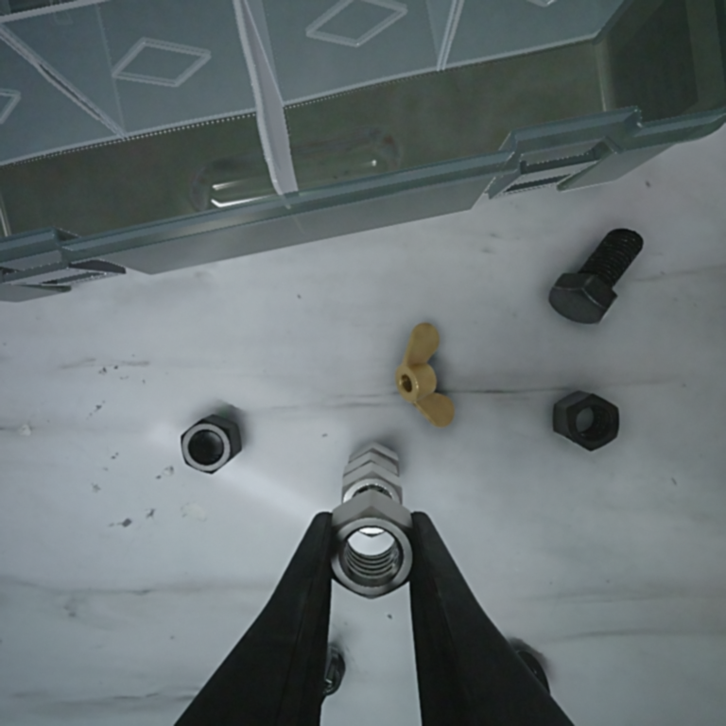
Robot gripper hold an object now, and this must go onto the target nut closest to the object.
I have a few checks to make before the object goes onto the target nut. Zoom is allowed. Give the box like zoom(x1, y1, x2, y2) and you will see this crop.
zoom(290, 380, 520, 610)
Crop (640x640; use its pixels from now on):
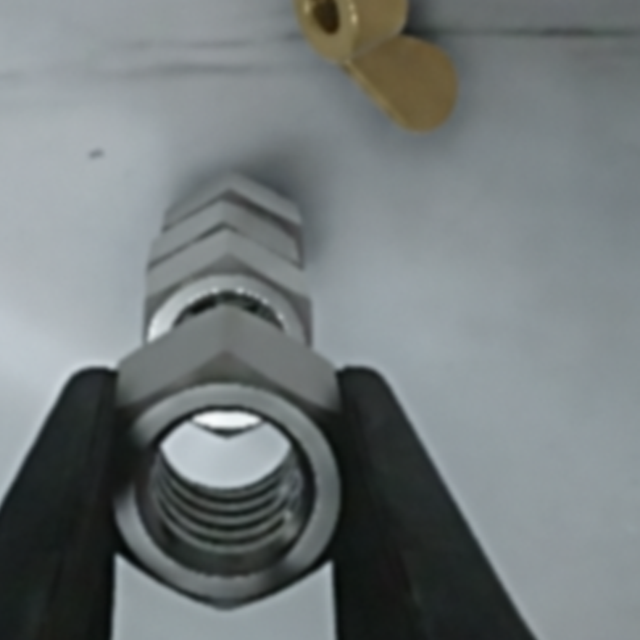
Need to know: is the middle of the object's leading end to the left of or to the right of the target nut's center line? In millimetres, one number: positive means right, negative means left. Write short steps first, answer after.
Leading end at (225, 417), target nut at (226, 351)
Gap along the axis ≈ 27.7 mm
Pushed straight on, it lands at (225, 304)
Its miss has a component of 0.8 px left
Scale that way ≈ 7.28 px/mm
Offset = 0.8 / 7.28 = 0.1 mm
Final answer: -0.1
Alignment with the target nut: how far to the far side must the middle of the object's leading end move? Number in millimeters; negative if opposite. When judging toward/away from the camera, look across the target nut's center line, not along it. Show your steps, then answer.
Leading end at (225, 417), target nut at (226, 351)
Gap along the axis ≈ 27.7 mm
Pushed straight on, it lands at (225, 304)
Its miss has a component of 47.5 px to the near side
Scale that way ≈ 7.08 px/mm
Offset = 47.5 / 7.08 = 6.7 mm
Final answer: 6.7
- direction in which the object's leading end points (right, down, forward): [0.03, -0.10, 1.00]
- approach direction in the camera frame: [0.02, -0.06, 1.00]
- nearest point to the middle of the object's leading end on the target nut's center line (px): (227, 477)
